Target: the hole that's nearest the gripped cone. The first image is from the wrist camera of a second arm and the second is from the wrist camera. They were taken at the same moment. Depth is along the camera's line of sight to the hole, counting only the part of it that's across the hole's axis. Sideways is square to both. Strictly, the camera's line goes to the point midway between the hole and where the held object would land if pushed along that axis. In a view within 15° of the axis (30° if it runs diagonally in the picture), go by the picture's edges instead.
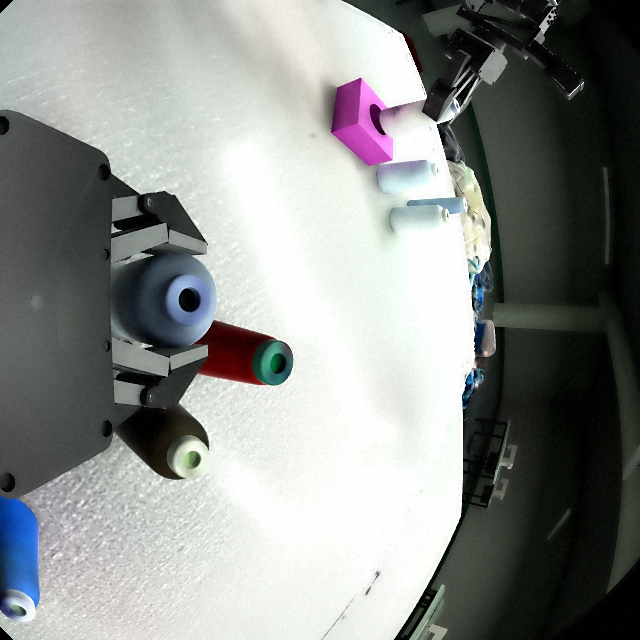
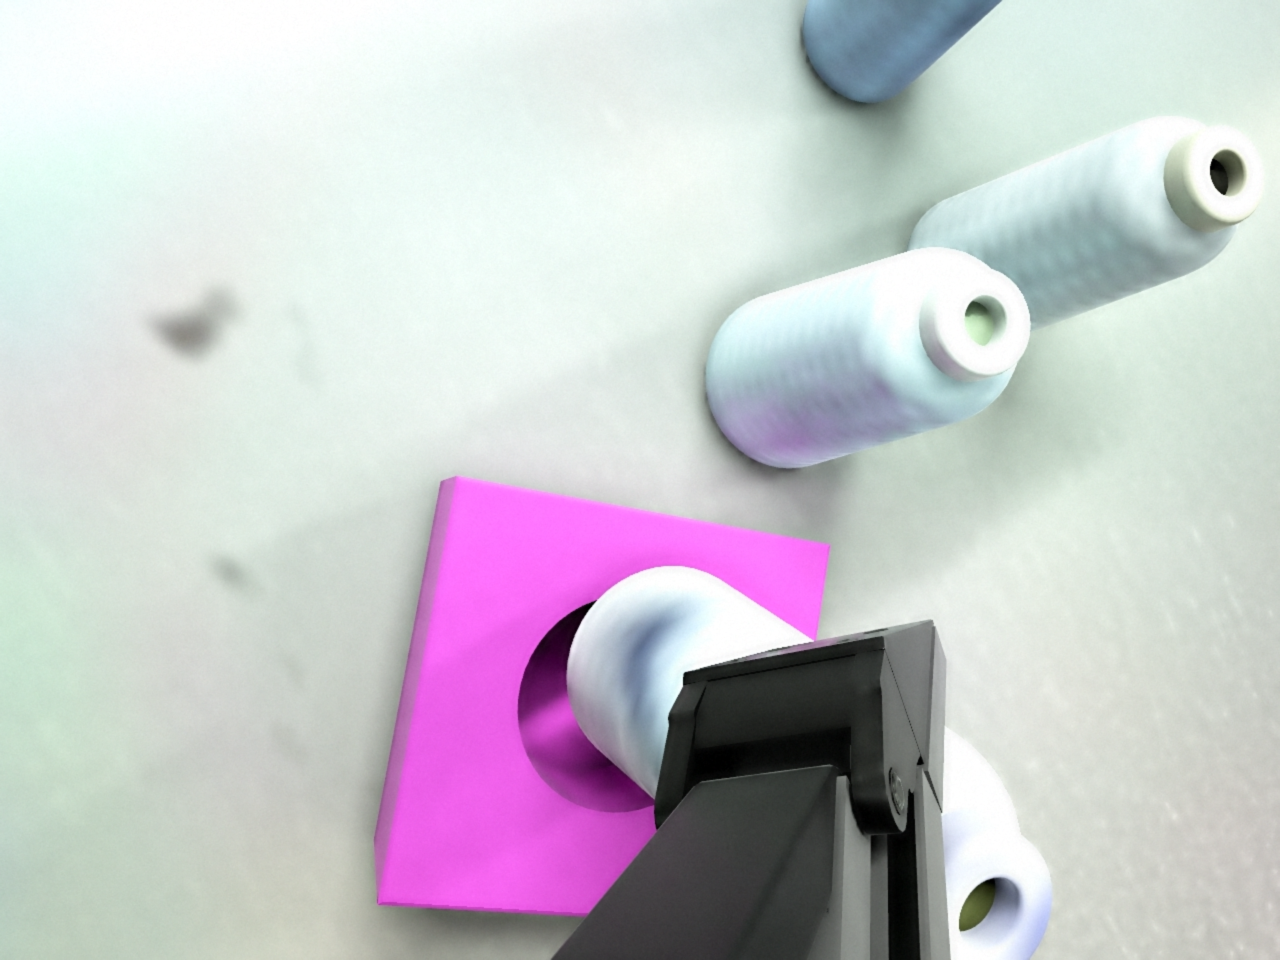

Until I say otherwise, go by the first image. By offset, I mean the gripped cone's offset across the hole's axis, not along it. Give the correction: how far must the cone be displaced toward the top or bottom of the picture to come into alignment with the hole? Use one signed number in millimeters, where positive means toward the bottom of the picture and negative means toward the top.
-11.7 mm
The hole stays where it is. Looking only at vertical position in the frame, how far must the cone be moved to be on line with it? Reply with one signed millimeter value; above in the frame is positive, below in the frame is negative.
+11.7 mm
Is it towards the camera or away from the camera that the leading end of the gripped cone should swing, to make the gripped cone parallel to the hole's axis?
Towards
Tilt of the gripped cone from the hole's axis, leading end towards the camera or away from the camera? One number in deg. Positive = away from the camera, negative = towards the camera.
8
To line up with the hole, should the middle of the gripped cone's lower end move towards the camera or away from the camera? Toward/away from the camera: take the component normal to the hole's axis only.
Towards
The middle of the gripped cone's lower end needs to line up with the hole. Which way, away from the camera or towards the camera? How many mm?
Towards, 4.9 mm
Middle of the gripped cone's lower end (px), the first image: (388, 124)
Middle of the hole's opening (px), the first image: (378, 119)
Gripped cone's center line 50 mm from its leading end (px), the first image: (416, 115)
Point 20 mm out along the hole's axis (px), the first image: (390, 115)
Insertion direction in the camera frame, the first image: [-0.77, -0.05, 0.64]
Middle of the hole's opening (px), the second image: (624, 703)
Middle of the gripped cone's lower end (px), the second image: (661, 664)
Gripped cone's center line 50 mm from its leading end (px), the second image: (757, 737)
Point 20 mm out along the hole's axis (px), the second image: (648, 720)
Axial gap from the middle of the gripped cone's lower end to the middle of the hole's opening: 9.7 mm
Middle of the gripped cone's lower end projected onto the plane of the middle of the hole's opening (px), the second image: (649, 658)
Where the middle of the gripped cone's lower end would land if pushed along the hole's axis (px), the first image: (382, 125)
